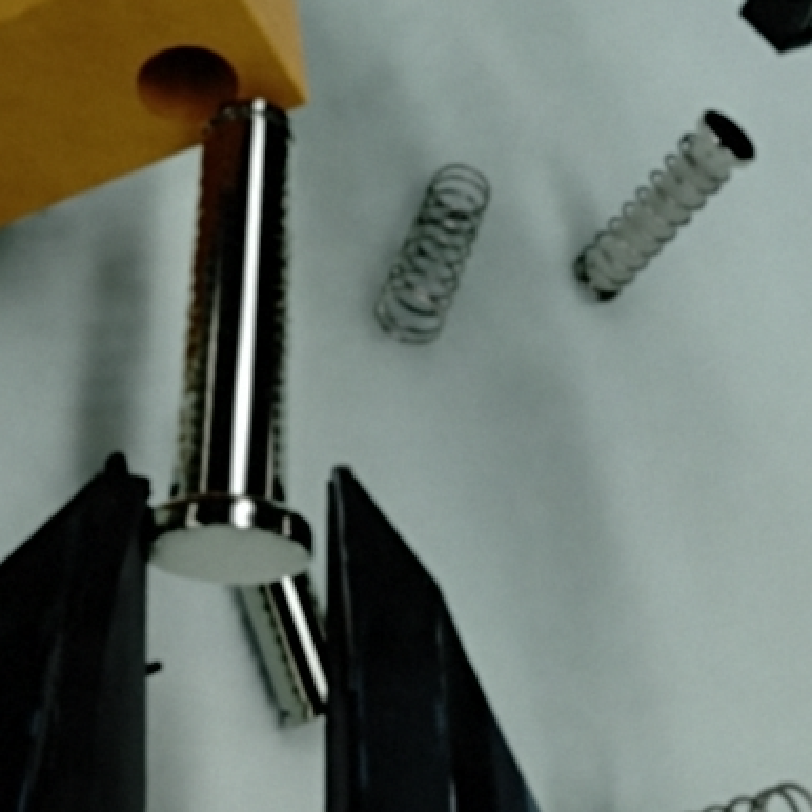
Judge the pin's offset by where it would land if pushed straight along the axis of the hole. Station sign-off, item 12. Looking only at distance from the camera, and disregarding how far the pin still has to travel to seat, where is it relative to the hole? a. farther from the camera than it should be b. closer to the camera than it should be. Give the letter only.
a

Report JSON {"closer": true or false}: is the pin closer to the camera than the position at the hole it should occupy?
{"closer": false}

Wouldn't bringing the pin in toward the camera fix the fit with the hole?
Yes

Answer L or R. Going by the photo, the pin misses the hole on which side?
R

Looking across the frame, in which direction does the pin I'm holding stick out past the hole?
To the right.

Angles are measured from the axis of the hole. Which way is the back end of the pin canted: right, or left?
It's canted left.

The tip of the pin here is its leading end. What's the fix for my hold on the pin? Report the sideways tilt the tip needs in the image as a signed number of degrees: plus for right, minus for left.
-5°
